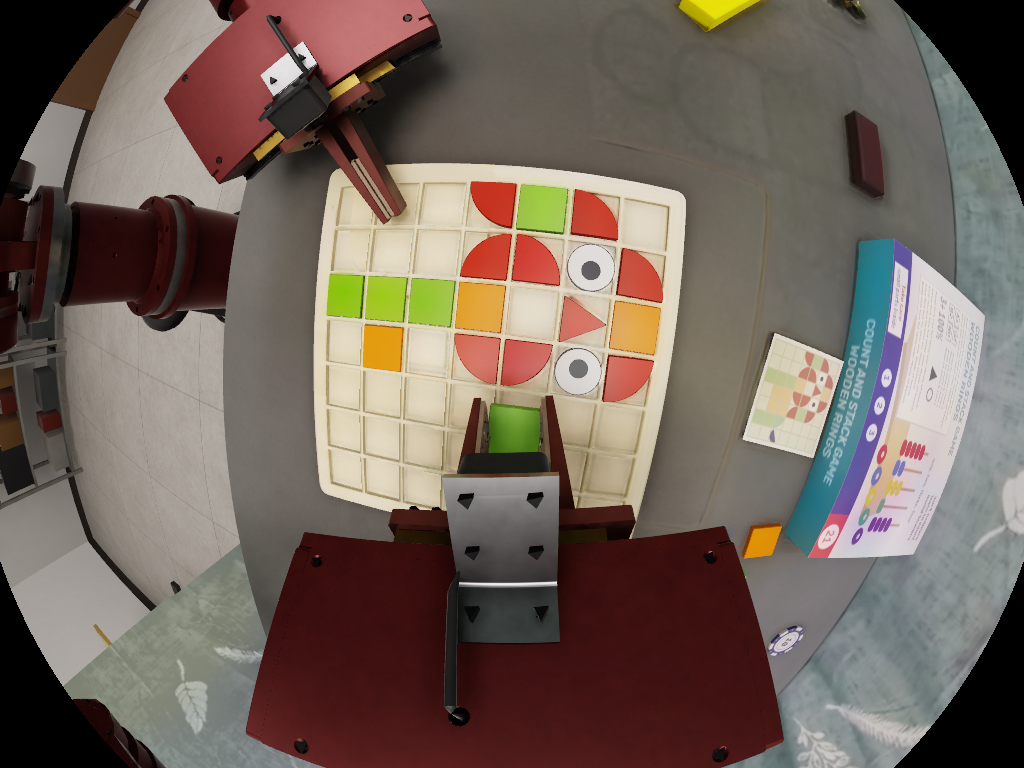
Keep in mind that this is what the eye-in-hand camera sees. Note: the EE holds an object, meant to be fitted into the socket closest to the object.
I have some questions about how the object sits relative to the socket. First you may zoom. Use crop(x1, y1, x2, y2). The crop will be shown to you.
crop(460, 380, 570, 490)
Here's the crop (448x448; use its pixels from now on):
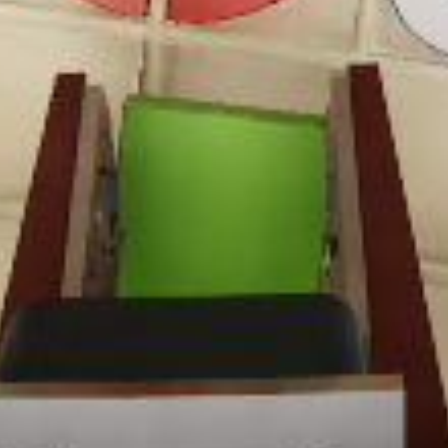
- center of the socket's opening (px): (242, 150)
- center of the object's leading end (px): (221, 206)
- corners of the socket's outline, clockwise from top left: (159, 43), (349, 70), (322, 255), (139, 227)
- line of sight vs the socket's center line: 17°
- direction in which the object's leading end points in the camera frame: [0.04, -0.19, 0.98]
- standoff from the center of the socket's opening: 25 mm
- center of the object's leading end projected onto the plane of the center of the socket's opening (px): (241, 151)
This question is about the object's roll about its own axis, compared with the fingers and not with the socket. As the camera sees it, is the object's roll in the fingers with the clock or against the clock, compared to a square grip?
with the clock
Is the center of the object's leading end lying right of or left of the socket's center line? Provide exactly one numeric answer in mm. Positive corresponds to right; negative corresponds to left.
0
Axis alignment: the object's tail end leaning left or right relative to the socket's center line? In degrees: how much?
right, 4°
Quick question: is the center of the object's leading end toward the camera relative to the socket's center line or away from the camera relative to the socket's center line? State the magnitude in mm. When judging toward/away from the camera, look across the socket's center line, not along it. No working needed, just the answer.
0 mm
